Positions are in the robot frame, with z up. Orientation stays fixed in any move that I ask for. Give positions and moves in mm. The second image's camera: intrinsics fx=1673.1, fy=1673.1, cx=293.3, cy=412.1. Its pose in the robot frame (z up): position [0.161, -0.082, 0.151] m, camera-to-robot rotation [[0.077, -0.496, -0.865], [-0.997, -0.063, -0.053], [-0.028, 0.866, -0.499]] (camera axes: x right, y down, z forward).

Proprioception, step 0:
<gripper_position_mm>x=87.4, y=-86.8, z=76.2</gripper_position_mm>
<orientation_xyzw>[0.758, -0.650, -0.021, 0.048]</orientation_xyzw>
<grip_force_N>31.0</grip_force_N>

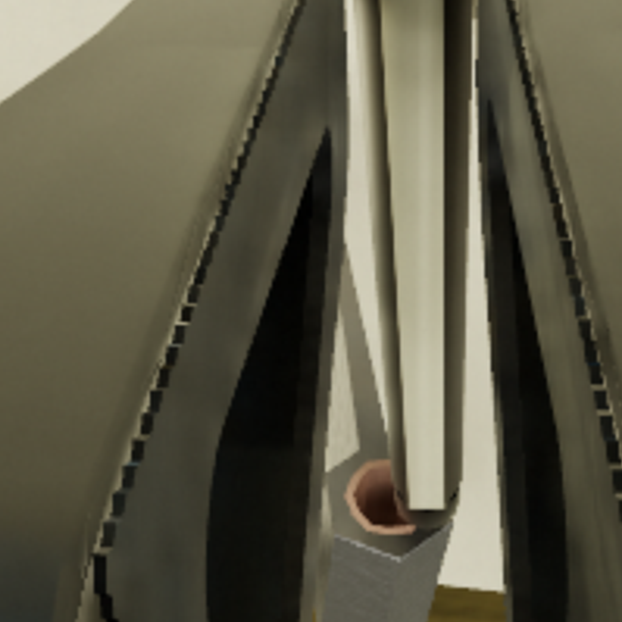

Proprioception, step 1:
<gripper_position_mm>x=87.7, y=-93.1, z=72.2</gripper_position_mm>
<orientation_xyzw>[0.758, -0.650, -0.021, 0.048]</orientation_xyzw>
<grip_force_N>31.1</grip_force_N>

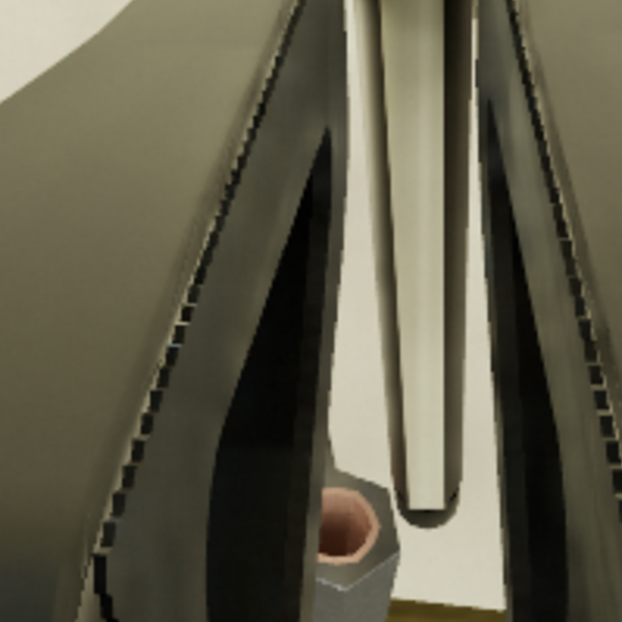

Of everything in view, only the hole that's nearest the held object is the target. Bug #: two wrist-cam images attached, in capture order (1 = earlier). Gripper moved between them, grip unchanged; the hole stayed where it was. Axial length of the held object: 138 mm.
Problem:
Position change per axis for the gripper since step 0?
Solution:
x=0.3, y=-6.3, z=-4.0
